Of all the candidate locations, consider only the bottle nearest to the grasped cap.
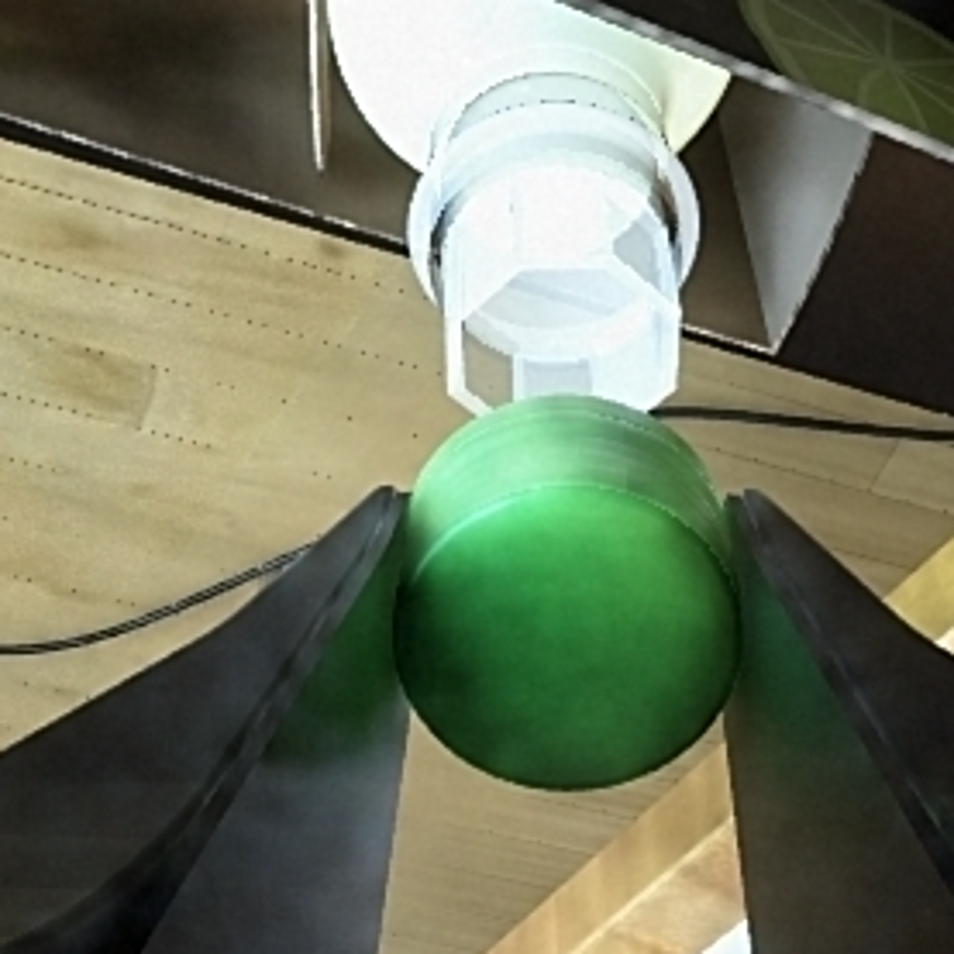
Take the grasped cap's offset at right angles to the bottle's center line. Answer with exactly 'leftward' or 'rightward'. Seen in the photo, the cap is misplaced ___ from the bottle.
leftward

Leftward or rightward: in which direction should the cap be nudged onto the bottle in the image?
Rightward

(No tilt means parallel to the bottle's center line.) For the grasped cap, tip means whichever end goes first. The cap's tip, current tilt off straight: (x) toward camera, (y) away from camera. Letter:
y

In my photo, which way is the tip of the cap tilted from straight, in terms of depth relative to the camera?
Away from the camera

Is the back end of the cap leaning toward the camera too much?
Yes

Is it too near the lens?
No

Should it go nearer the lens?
Yes

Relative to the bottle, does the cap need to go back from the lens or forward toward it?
Forward toward the lens, 7.9 mm.
